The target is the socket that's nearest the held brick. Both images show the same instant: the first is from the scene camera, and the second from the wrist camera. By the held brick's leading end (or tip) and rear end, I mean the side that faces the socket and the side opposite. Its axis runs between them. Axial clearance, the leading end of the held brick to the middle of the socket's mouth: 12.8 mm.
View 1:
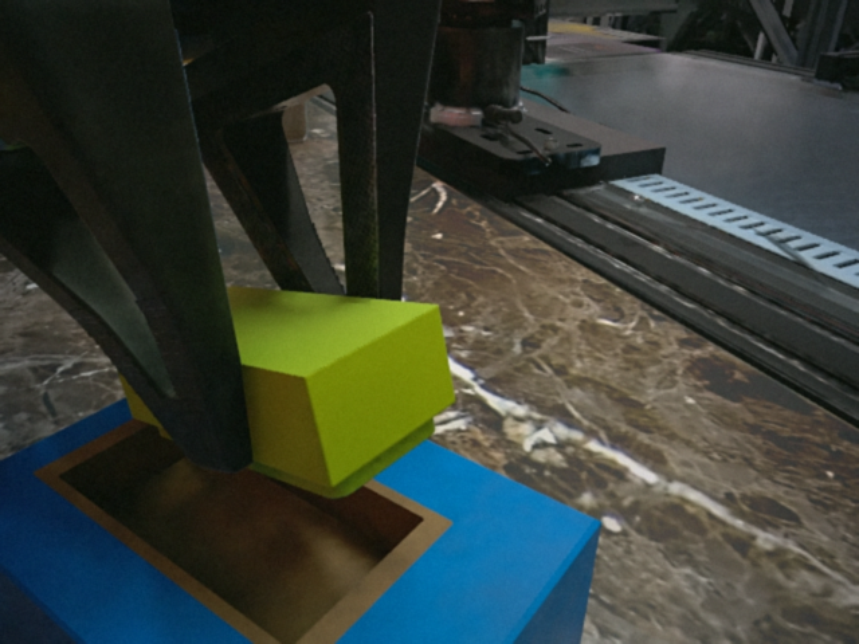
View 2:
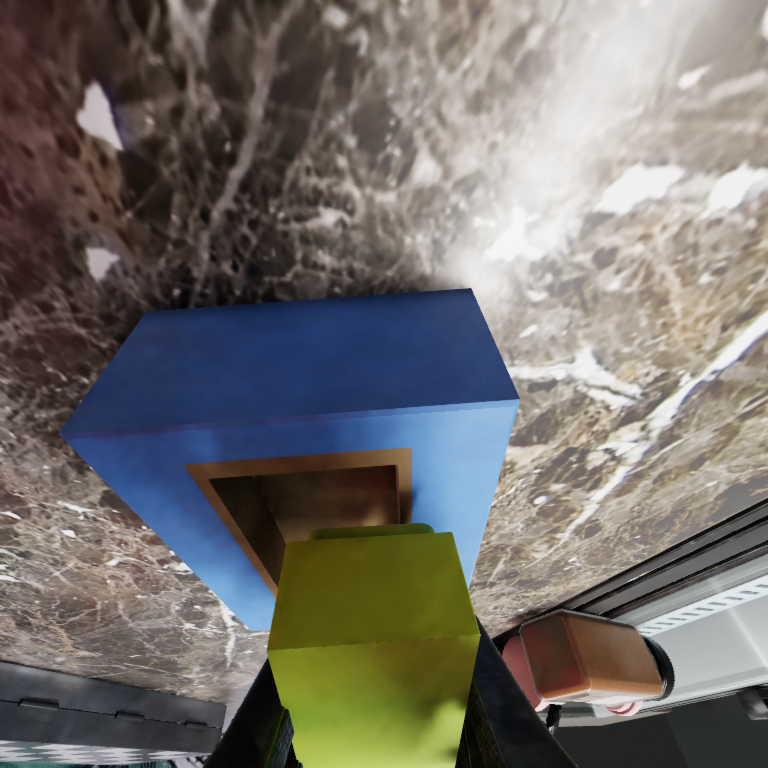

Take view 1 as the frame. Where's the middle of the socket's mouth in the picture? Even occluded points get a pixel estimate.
(235, 496)

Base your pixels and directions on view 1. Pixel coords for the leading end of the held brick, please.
(289, 432)

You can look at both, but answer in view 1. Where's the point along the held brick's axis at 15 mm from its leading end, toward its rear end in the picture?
(270, 363)

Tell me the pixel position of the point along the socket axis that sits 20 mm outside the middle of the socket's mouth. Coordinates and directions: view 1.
(223, 415)

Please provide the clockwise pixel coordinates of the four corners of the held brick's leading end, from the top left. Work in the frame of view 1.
(155, 435), (255, 384), (443, 428), (339, 504)

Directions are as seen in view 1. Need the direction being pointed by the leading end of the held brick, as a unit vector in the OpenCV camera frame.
[0.17, 0.93, 0.32]

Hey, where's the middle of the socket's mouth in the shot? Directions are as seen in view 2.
(329, 549)

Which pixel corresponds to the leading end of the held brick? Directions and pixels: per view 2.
(373, 611)

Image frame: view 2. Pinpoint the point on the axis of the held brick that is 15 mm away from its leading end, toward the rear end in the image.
(376, 683)

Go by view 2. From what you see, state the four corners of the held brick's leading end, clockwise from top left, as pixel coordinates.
(303, 528), (435, 520), (423, 671), (326, 678)

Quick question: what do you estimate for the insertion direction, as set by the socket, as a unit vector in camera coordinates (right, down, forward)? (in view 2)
[-0.06, -0.68, 0.73]

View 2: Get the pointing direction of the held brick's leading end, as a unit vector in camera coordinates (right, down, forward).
[-0.06, -0.48, 0.88]

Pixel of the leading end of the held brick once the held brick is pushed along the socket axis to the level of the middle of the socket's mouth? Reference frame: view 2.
(371, 556)

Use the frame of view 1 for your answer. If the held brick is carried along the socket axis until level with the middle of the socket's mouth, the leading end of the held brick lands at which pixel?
(293, 482)

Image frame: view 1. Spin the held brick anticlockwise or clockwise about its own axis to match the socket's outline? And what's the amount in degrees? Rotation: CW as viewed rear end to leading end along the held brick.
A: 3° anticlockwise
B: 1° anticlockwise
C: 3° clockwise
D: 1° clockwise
A

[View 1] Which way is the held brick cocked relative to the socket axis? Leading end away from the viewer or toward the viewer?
toward

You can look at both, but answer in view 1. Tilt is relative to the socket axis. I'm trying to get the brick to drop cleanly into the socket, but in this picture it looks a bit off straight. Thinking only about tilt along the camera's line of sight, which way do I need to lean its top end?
Toward the camera

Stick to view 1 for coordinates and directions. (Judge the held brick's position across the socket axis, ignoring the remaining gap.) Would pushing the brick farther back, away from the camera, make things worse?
Yes

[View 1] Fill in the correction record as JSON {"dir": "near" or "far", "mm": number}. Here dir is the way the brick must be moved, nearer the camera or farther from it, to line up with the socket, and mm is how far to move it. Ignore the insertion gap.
{"dir": "near", "mm": 1.4}

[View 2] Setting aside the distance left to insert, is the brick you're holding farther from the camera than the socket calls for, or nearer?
Farther

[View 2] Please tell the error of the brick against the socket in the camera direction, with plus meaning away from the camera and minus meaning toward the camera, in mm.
+5.0 mm

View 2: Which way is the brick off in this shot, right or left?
It's off to the right.
